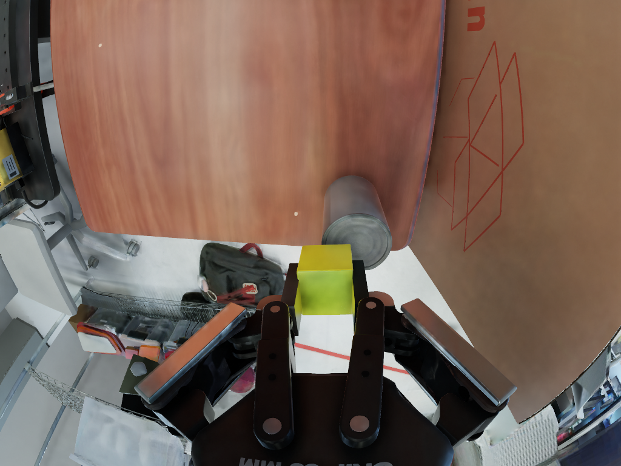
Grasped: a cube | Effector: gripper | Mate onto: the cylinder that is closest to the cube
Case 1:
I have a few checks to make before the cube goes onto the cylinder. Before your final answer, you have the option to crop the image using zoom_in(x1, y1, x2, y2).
zoom_in(220, 180, 460, 420)
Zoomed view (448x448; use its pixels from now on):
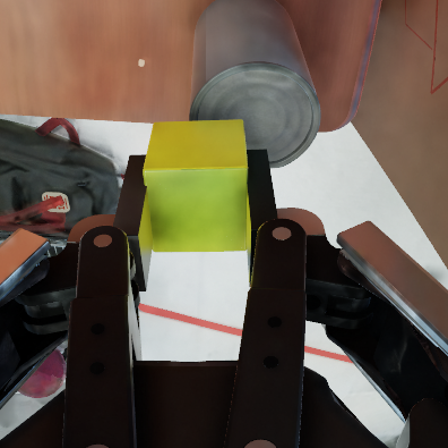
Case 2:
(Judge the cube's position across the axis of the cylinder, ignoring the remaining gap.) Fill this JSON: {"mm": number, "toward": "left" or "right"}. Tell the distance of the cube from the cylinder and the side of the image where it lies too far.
{"mm": 18.5, "toward": "left"}
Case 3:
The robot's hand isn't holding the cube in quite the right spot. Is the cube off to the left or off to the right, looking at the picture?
It's off to the left.
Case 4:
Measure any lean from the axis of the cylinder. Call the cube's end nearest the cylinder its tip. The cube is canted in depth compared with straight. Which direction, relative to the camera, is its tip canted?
Away from the camera
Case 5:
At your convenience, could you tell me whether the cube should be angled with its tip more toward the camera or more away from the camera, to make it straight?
Toward
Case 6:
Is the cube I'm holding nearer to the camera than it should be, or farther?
It's farther than it should be.
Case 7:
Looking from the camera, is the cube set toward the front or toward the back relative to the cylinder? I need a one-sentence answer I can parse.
It is set toward the back.
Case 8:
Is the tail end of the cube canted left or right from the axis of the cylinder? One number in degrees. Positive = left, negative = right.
0.2
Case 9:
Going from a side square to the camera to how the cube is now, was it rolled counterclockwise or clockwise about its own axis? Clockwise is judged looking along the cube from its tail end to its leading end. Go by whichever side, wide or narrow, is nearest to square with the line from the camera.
counterclockwise
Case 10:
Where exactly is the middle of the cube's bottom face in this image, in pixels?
(200, 160)
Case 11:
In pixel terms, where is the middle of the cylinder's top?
(255, 120)
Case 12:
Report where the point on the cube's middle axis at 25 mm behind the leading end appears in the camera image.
(197, 205)
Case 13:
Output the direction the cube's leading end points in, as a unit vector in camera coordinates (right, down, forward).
[0.08, -0.43, 0.90]
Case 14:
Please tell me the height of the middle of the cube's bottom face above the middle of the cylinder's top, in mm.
5.2 mm
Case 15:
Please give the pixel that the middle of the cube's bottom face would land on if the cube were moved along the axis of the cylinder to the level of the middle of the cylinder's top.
(200, 150)
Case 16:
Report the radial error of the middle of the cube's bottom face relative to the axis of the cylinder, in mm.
21.7 mm
